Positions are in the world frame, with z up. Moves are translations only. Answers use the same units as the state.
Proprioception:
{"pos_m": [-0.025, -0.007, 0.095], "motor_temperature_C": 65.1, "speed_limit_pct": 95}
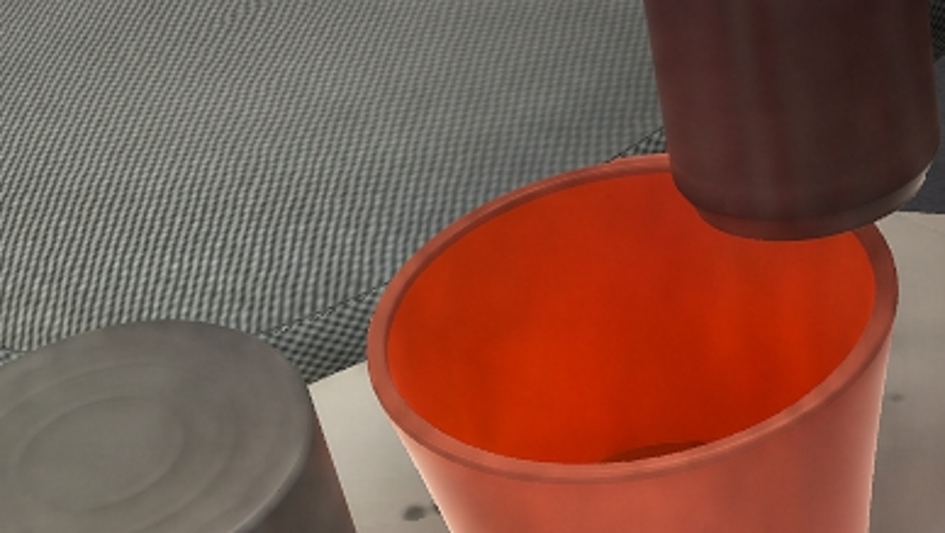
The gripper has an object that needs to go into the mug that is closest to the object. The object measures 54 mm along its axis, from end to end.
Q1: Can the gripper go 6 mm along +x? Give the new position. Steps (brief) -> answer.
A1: Now at [-0.025, -0.007, 0.095]
Move by [0.006, 0.000, 0.000]
x: -0.025 + 0.006 = -0.019
y: -0.007 + 0.000 = -0.007
z: 0.095 + 0.000 = 0.095
Final answer: [-0.019, -0.007, 0.095]
